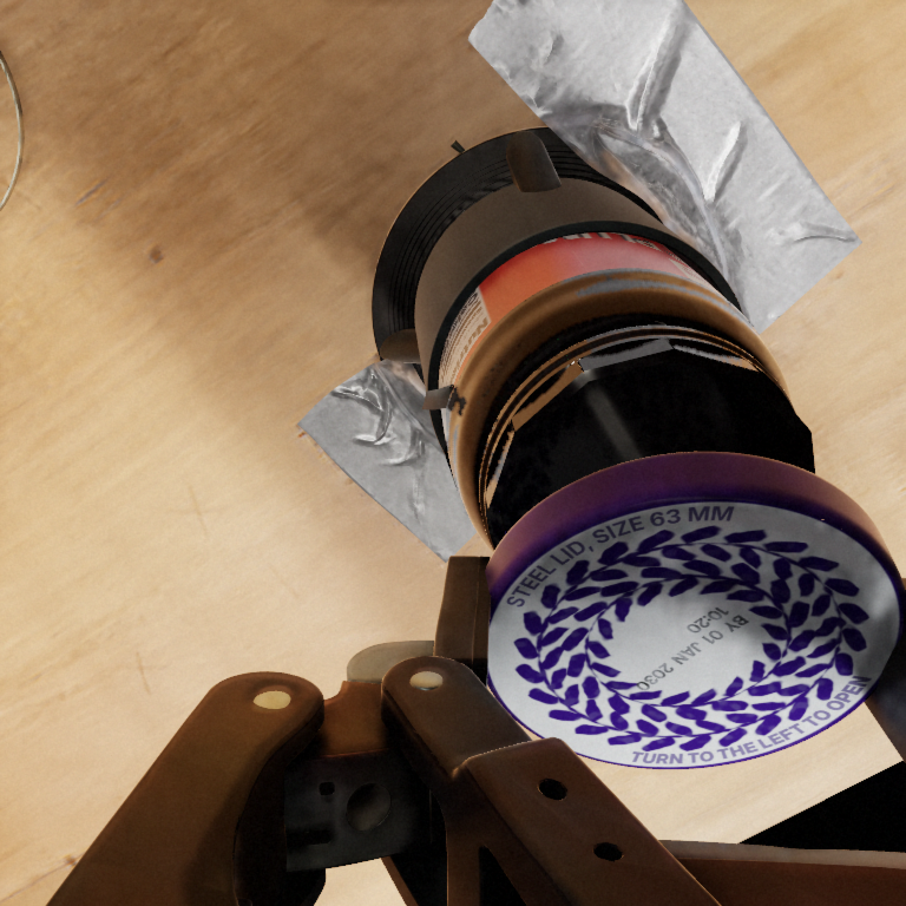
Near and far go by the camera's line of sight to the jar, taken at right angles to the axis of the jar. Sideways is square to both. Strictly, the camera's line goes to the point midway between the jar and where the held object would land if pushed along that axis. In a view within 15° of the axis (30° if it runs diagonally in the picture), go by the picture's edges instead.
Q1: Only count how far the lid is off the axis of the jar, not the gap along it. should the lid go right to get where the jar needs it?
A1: yes
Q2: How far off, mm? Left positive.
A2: 3.8 mm
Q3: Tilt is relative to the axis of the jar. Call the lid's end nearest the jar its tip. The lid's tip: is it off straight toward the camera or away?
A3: Toward, by 11°.
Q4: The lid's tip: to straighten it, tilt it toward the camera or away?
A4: Away, by 11°.
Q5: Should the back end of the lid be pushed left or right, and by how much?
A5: Right, 12°
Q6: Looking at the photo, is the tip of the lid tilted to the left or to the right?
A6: To the right.
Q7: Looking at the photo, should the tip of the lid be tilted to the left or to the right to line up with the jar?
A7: To the left.
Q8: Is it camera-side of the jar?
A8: No.
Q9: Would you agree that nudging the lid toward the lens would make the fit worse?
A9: No
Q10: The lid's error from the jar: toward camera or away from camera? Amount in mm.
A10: Away from camera, 6.9 mm.
